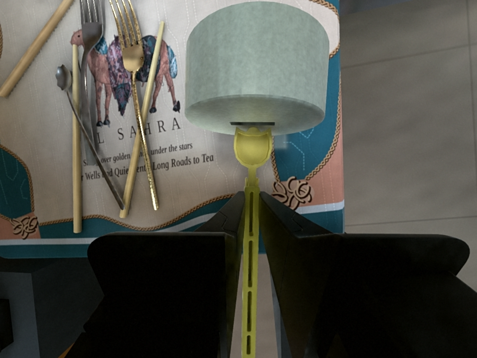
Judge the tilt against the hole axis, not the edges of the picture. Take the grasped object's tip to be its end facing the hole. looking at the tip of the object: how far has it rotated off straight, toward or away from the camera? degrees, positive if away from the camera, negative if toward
-4°

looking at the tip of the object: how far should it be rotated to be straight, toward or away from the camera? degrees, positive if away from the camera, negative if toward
+4°

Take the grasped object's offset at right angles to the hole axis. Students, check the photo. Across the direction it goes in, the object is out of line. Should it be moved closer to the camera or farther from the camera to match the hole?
Closer
